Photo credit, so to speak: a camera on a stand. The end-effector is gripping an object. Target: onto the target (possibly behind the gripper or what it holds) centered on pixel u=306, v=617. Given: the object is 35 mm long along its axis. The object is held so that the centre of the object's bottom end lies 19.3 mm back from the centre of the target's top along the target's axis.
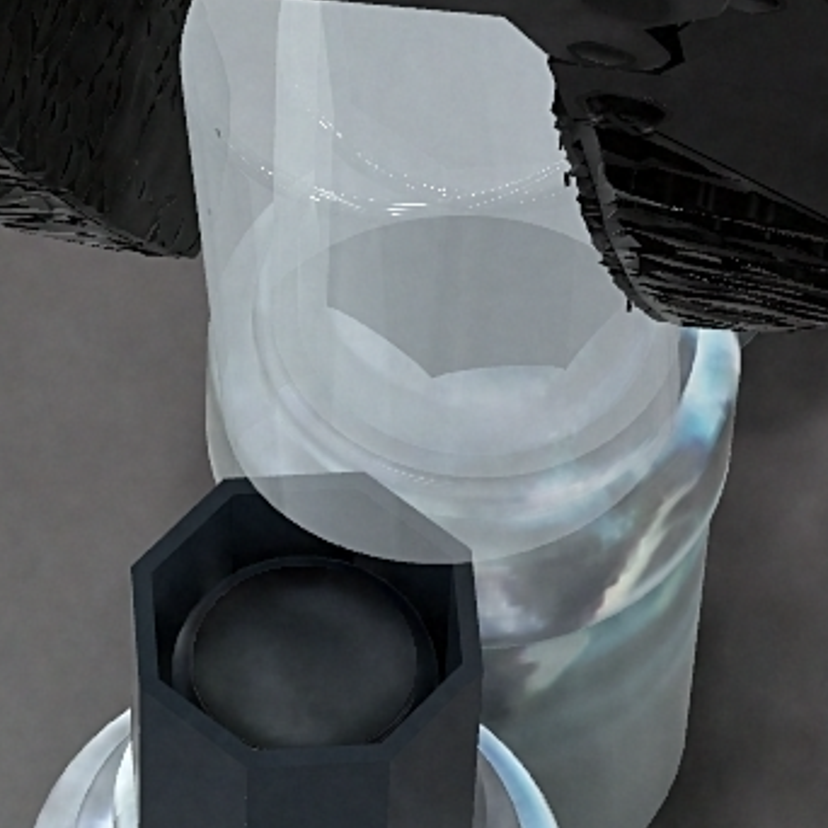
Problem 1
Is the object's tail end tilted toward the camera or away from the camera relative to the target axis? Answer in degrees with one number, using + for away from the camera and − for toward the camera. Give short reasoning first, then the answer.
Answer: If it were straight, the object would be seen about 34° from end-on
It's seen about 41° from end-on
Its tail end leans 41 - 34 = 7° away from the camera, so its bottom points toward the camera
Final answer: +7

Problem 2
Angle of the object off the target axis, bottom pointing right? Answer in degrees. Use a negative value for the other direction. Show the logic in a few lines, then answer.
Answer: Bottom at (450, 386)
30 mm back along its center line: (424, 87)
If it were straight, that would be at (465, 127)
The difference has a component of 43.1 px left
At about 15.37 px/mm, that's 43.1 / 15.37 = 2.8 mm
Its tail end leans asin(2.8 / 30) = 5° that way, so its bottom points right
Final answer: +5

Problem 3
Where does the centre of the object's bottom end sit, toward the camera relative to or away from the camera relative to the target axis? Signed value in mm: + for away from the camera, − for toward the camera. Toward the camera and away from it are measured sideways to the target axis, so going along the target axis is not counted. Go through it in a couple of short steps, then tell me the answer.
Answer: Bottom at (450, 386), target at (306, 617)
Gap along the axis ≈ 19.3 mm
Pushed straight on, it lands at (441, 540)
Its miss has a component of 83.7 px away from the camera
Scale that way ≈ 11.99 px/mm
Offset = 83.7 / 11.99 = 7.0 mm
Final answer: +7.0
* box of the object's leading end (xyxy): [223, 215, 679, 563]
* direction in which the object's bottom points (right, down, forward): [0.08, 0.62, 0.78]
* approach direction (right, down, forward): [-0.01, 0.53, 0.85]
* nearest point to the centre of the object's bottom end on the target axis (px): (311, 465)
